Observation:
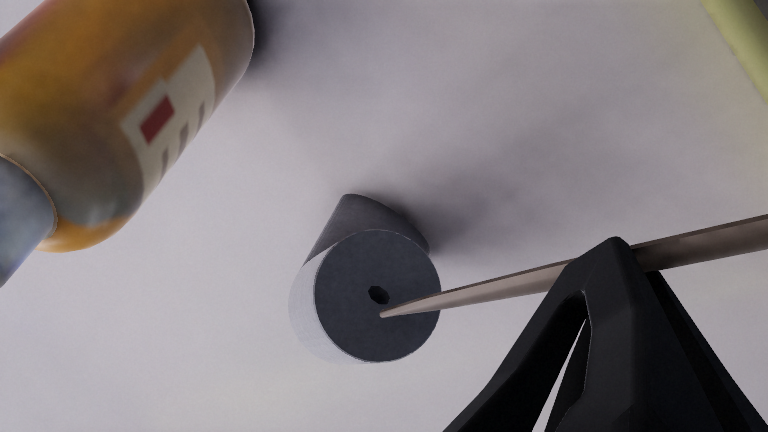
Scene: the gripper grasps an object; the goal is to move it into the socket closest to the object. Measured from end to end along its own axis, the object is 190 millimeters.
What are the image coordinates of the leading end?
[383, 313]
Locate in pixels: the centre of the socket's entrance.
[379, 295]
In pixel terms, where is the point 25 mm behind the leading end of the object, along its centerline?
[419, 305]
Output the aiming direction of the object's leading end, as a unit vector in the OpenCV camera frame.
[-0.41, 0.18, 0.89]
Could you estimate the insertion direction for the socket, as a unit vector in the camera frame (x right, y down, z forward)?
[-0.27, 0.17, 0.95]
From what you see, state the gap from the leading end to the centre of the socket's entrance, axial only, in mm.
14.5
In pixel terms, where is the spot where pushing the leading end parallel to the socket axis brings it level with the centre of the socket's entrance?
[371, 316]
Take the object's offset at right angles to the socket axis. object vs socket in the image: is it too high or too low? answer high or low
low
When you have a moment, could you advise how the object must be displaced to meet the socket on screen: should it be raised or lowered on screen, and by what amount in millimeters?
Raised, 5.9 mm
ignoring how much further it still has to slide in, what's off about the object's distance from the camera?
it's too close
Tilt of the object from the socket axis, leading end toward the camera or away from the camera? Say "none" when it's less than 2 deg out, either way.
toward
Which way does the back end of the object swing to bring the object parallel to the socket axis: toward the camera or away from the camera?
toward
